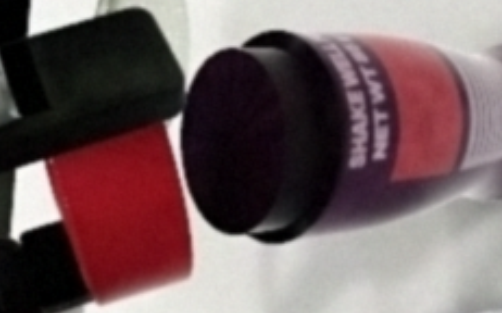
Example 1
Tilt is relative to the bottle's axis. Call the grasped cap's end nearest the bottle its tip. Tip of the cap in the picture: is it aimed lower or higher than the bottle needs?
higher
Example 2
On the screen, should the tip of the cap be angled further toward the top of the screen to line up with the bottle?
No
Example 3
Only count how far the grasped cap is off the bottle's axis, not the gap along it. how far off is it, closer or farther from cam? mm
closer, 5.8 mm
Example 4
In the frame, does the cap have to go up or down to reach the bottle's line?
It has to go up in the frame.
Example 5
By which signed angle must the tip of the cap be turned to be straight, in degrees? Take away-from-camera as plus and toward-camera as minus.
+18°
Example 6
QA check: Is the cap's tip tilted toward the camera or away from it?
The tip is tilted 18° toward the camera.
